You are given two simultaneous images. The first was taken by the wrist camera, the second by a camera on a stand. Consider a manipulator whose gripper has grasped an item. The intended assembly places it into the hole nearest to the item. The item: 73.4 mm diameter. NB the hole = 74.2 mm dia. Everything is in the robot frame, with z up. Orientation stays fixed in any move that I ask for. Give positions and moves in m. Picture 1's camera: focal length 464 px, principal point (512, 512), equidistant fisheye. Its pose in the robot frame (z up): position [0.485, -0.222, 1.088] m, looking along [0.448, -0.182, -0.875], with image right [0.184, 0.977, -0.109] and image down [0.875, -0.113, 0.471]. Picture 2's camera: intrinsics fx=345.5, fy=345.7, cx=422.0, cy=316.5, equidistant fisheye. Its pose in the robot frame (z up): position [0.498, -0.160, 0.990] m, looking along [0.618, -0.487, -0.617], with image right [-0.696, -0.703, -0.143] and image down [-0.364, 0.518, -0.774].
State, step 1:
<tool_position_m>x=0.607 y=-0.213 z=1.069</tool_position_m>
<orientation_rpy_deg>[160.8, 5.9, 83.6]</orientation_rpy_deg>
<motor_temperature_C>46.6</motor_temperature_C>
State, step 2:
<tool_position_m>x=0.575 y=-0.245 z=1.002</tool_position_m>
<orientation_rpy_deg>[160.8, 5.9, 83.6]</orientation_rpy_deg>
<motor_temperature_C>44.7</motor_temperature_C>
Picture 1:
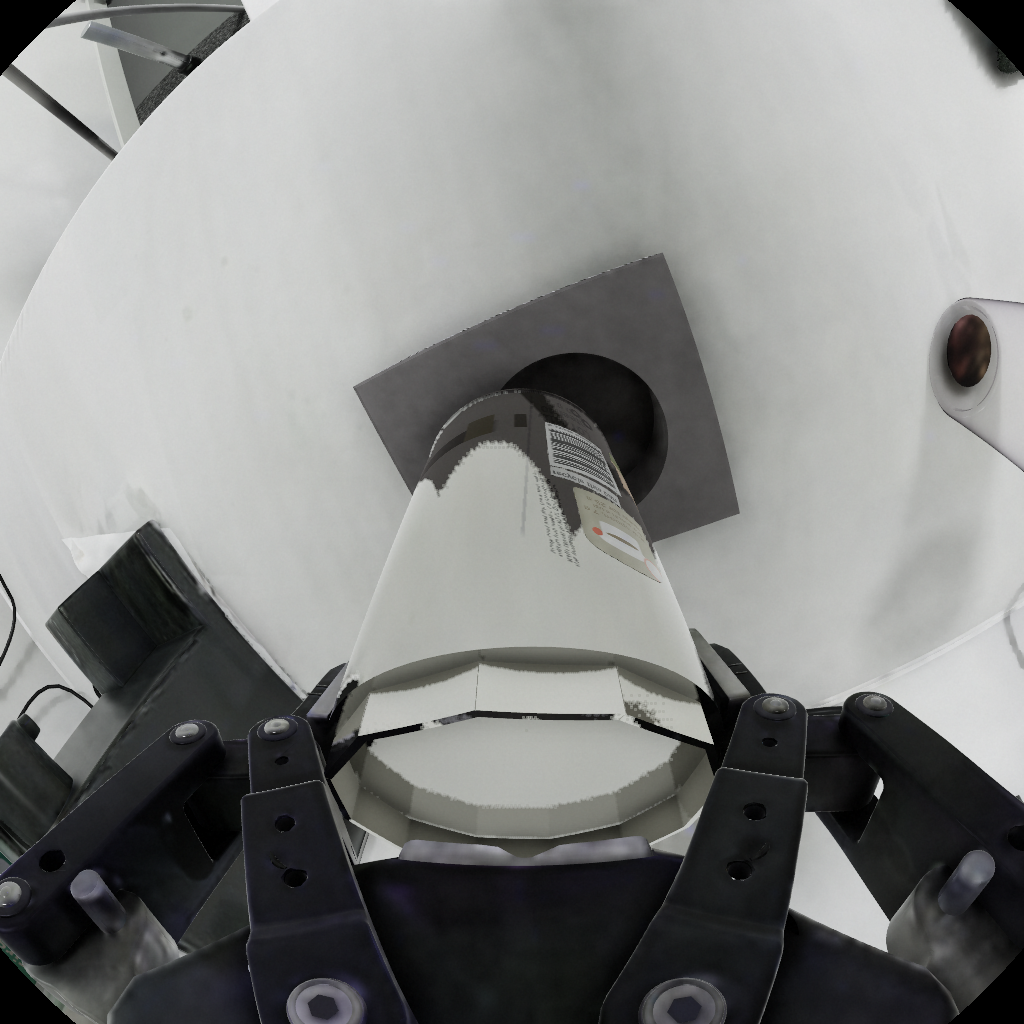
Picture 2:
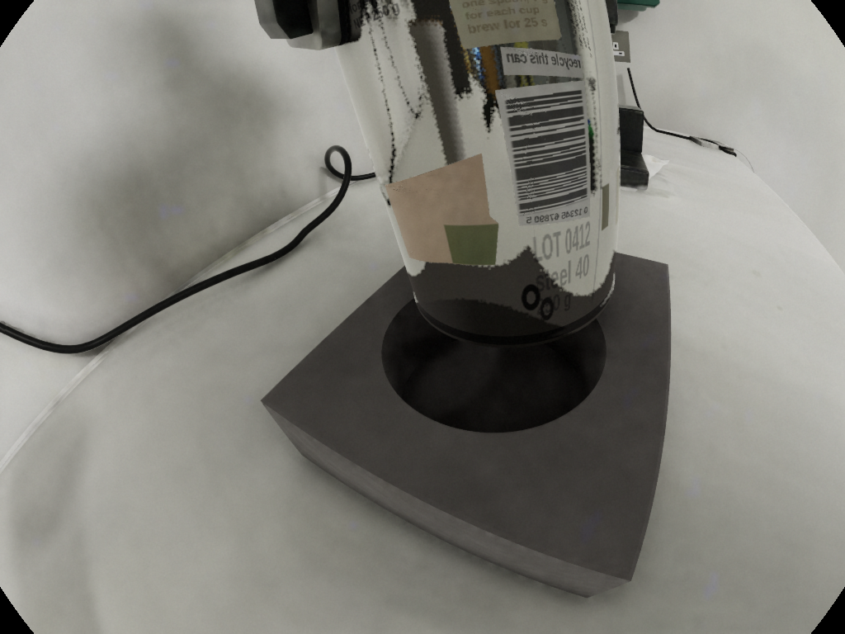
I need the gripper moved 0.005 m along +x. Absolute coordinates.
x=0.580 y=-0.245 z=1.002
